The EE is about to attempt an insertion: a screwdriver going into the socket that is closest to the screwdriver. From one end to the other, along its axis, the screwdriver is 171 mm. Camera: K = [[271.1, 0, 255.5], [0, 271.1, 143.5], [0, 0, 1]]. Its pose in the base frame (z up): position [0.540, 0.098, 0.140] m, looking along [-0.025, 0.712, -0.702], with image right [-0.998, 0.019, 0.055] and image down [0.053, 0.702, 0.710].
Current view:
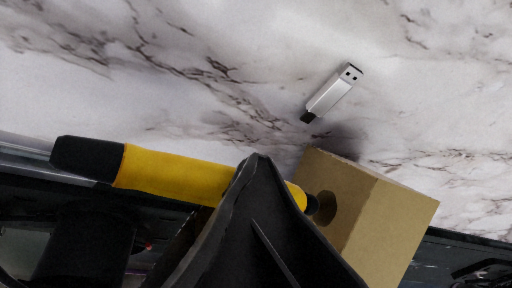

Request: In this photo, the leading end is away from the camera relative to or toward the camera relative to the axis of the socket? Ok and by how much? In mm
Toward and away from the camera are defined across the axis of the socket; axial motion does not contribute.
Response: toward, 7.3 mm
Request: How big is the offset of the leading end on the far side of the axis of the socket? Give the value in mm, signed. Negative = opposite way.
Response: -7.3
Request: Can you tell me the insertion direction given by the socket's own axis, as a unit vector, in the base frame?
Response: [-0.86, 0.51, 0.00]
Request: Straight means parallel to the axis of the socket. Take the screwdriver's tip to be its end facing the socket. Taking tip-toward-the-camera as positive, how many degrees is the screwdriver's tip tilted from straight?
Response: -10 degrees
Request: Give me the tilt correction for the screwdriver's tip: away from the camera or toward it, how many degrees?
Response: Toward the camera, 10°
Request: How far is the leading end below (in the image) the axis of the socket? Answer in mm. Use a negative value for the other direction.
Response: 0.4
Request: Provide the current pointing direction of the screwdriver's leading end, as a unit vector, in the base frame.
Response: [-0.80, 0.59, -0.14]
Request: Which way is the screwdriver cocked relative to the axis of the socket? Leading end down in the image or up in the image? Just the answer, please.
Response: up
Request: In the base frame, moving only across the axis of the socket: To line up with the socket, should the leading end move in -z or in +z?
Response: -z
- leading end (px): [314, 205]
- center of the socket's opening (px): [323, 207]
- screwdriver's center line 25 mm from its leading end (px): [280, 198]
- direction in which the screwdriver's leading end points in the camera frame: [0.80, 0.27, 0.54]
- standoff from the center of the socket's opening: 12.9 mm
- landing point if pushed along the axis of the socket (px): [331, 210]
